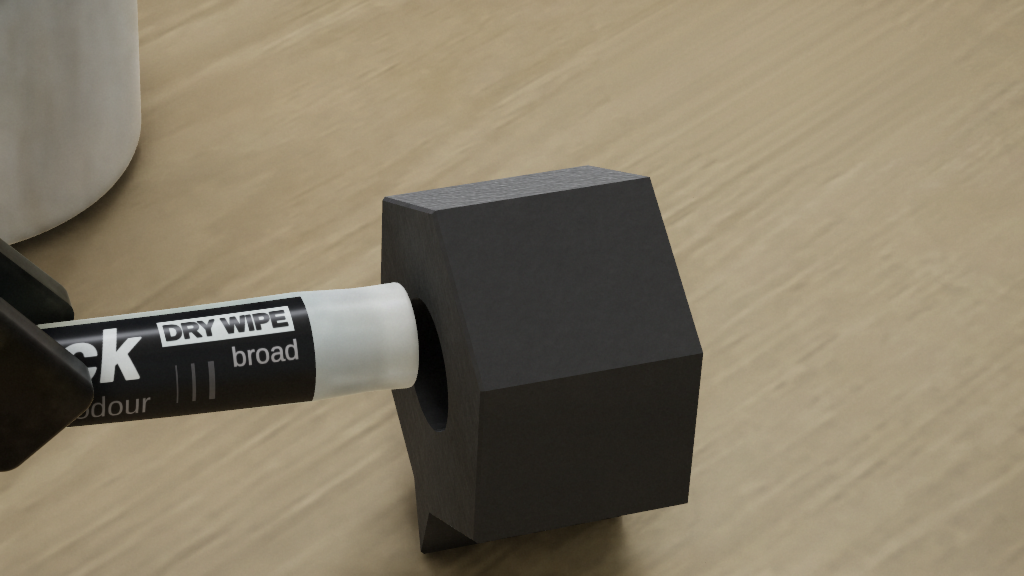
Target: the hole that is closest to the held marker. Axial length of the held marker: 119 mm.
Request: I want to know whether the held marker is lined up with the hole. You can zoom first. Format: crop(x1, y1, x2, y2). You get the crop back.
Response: crop(70, 106, 540, 576)
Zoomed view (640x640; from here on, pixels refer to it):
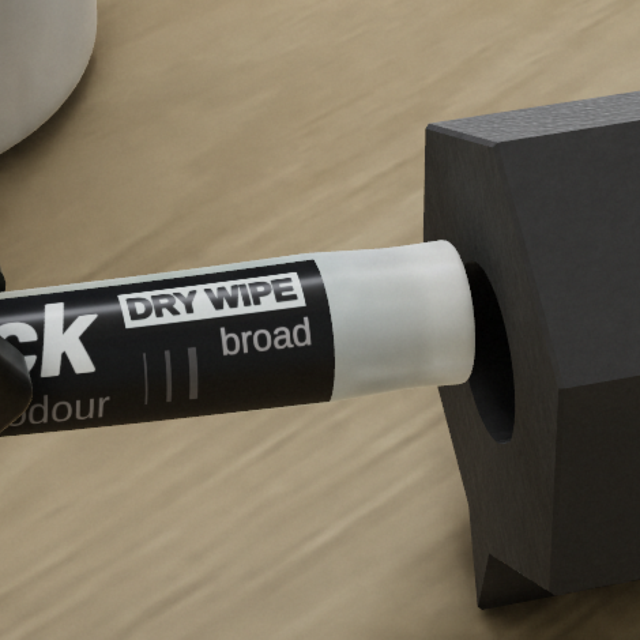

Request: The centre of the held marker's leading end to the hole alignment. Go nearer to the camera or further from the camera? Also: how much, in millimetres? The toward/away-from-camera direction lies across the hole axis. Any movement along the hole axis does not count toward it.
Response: further, 2.7 mm

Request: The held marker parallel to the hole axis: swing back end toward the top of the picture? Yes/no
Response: no

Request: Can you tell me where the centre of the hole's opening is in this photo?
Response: (485, 354)

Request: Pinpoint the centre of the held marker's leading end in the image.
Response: (455, 313)

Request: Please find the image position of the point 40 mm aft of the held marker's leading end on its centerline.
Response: (139, 348)

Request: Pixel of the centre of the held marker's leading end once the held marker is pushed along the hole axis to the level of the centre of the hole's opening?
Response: (483, 308)
